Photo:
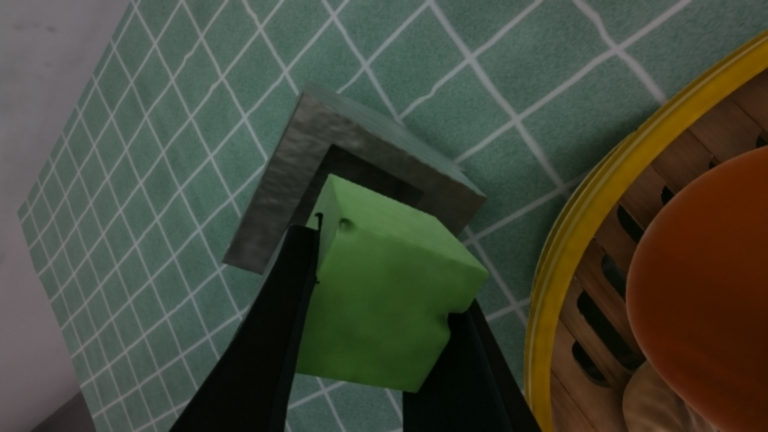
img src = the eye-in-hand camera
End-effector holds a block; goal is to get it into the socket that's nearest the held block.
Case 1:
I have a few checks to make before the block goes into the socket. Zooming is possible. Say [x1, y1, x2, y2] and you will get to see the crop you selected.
[130, 22, 540, 432]
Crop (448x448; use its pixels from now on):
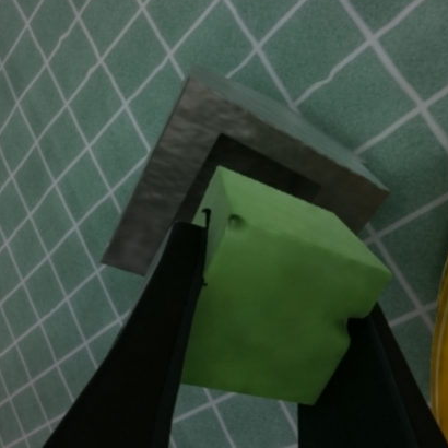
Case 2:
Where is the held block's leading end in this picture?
(252, 247)
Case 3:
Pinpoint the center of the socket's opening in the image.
(245, 209)
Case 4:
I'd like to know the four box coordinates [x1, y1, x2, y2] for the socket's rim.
[165, 131, 323, 269]
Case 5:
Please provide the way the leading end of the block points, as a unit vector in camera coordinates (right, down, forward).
[-0.24, -0.37, 0.90]
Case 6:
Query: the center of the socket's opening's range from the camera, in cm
11.3 cm
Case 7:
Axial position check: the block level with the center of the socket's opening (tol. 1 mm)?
no
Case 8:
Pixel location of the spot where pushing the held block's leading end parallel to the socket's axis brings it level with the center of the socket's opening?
(243, 205)
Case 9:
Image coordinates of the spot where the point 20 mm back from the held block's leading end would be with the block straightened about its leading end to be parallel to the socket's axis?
(262, 301)
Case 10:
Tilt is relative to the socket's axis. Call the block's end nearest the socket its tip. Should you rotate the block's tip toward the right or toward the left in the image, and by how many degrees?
Toward the right, 5°
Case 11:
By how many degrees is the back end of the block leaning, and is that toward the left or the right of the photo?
5°, toward the right.
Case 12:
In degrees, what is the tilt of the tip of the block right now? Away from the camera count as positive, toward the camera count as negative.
+7°
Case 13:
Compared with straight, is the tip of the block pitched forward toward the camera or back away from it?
The tip is pitched back away from the camera.
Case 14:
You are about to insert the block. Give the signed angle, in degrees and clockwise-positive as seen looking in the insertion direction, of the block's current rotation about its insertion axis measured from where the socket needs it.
-4°
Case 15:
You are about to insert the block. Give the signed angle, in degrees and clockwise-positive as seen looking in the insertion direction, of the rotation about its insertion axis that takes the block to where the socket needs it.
+4°
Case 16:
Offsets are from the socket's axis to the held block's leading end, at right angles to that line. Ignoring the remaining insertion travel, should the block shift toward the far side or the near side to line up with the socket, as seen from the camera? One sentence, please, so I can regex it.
It should shift toward the far side.
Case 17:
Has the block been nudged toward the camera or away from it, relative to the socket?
Toward it
